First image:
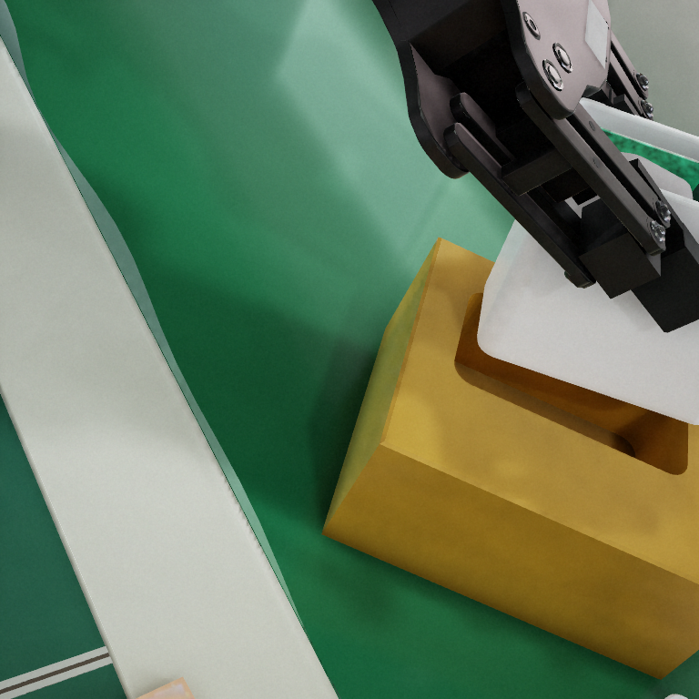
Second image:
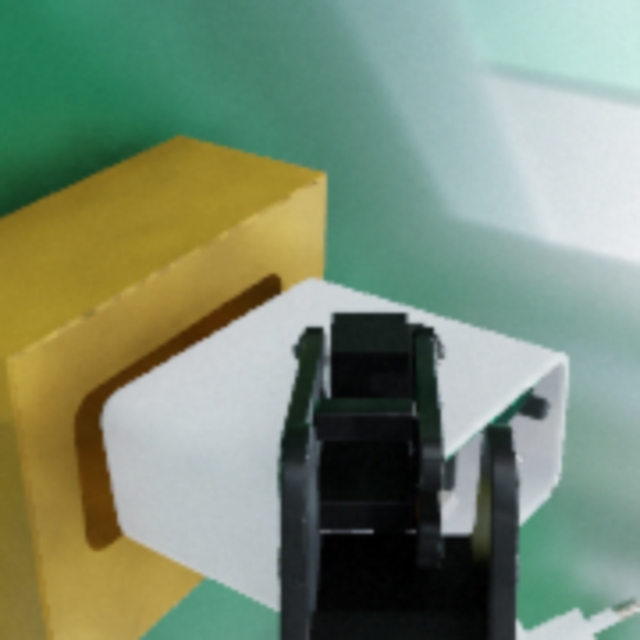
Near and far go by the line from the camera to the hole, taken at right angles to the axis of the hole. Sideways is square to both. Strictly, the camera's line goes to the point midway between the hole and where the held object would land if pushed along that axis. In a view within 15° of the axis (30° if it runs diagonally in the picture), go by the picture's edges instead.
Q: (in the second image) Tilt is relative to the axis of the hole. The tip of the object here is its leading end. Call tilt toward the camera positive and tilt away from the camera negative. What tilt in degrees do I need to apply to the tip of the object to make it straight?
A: +7°
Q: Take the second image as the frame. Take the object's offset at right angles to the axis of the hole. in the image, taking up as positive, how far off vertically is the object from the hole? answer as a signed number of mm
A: +3.0 mm
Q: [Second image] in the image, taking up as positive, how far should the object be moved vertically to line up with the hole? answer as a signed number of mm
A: -3.0 mm
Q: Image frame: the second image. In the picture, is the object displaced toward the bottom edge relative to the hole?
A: No
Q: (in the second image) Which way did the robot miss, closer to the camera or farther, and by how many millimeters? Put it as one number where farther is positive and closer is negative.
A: -2.1 mm
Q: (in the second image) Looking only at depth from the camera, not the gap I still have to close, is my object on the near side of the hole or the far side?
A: It's on the near side.
